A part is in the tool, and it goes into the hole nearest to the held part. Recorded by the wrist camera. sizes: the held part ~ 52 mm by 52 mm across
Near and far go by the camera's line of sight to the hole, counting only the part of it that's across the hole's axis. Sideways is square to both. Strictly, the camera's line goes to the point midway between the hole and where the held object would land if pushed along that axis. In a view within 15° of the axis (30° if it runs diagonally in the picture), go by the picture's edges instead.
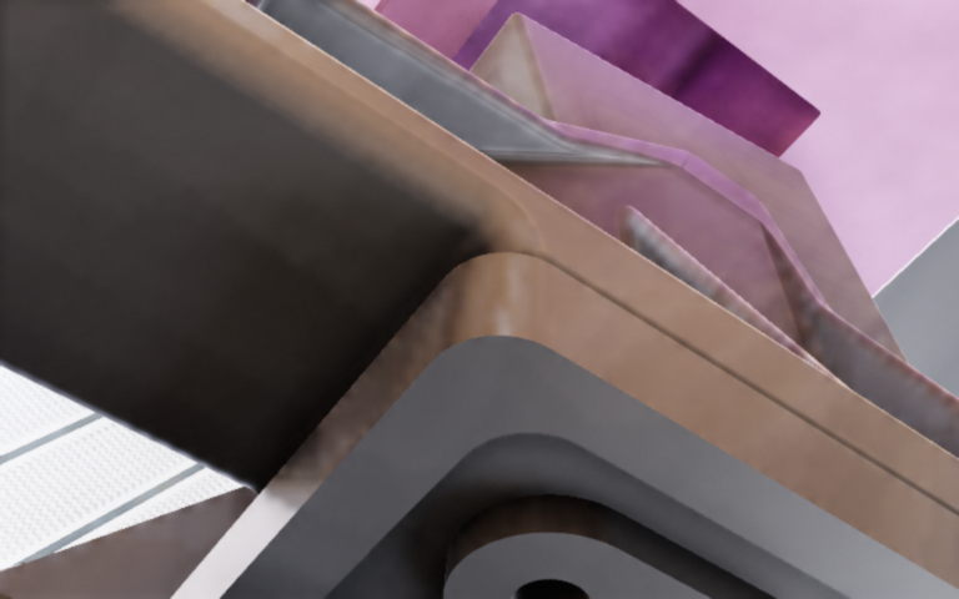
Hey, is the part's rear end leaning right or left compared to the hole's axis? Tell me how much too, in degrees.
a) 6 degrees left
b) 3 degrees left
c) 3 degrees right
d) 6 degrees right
a
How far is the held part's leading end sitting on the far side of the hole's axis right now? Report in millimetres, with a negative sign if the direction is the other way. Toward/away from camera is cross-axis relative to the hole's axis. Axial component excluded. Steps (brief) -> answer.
Leading end at [552, 227], hole at [578, 168]
Gap along the axis ≈ 5.6 mm
Pushed straight in, it lands at [541, 205]
Its miss has a component of 16.0 px away from the camera
Scale that way ≈ 5.36 px/mm
Offset = 16.0 / 5.36 = 3.0 mm
Final answer: 3.0
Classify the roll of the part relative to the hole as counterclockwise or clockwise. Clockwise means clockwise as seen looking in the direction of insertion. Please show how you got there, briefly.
Across its leading end, its midline runs from [451, 338] to [671, 95]
Matched to the hole, that would run from [441, 334] to [682, 102]
So it's rolled about 5° counterclockwise
Final answer: Counterclockwise
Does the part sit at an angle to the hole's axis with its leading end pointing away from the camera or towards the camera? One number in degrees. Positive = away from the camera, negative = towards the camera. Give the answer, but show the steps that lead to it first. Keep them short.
If it were straight, the part would be seen about 40° from end-on
It's seen about 43° from end-on
Its rear end leans 43 - 40 = 3° away from the camera, so its leading end points towards the camera
Final answer: -3
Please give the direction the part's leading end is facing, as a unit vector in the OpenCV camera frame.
[-0.15, -0.71, 0.69]
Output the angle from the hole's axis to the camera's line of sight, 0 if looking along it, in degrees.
38 degrees
